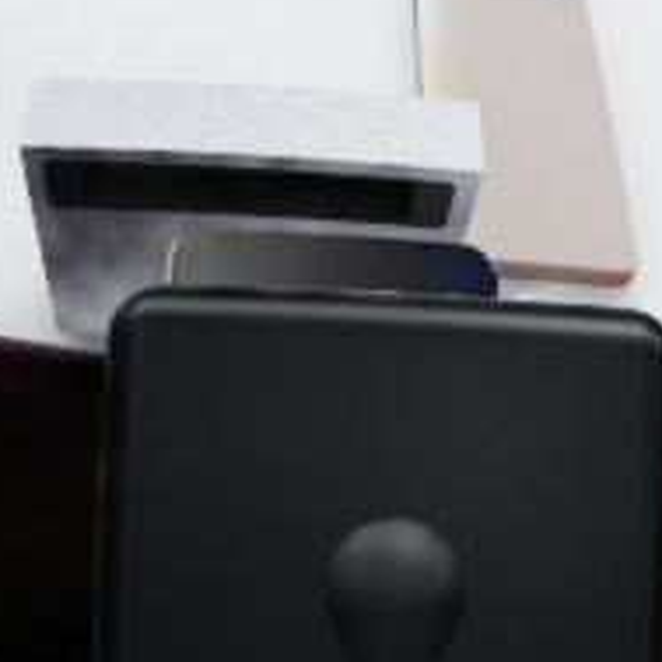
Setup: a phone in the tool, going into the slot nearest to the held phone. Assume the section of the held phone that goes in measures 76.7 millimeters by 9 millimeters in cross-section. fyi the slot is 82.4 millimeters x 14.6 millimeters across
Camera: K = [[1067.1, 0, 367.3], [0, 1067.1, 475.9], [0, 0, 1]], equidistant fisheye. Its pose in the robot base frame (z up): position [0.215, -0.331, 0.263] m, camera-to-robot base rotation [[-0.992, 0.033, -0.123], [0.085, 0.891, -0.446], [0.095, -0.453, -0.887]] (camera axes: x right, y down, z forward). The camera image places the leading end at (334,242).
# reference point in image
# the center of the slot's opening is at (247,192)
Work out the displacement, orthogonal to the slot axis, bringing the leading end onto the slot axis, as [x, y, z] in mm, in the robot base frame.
[21.6, -1.9, -1.1]
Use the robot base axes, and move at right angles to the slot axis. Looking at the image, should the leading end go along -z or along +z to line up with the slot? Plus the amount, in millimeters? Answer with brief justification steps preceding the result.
Move right ≈ -21.7 mm, along [-1.00, 0.09, 0.00]
Move farther from the camera ≈ 1.1 mm, along [0.00, 0.00, -1.00]
z: -21.7 × 0.0 + 1.1 × -1.0 = -1.1 mm
=> 1.1 mm -z
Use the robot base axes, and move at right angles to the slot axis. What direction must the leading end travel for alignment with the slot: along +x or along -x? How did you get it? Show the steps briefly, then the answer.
Move right ≈ -21.7 mm, along [-1.00, 0.09, 0.00]
Move farther from the camera ≈ 1.1 mm, along [0.00, 0.00, -1.00]
x: -21.7 × -1.0 + 1.1 × 0.0 = 21.7 mm
=> +x
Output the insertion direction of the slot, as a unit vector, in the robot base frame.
[-0.09, -1.00, 0.00]
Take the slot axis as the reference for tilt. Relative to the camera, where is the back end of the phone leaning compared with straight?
Away from the camera
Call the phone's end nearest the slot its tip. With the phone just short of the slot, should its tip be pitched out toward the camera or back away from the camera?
Back away from the camera
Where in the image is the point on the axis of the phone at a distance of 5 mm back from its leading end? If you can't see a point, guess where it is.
(334,260)
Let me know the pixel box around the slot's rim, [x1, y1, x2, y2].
[78, 165, 418, 222]
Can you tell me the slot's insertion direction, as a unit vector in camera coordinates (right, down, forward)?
[0.00, -0.89, 0.45]
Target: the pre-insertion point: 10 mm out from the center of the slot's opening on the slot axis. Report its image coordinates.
(244,223)
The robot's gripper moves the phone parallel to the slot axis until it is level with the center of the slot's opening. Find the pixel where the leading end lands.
(336,193)
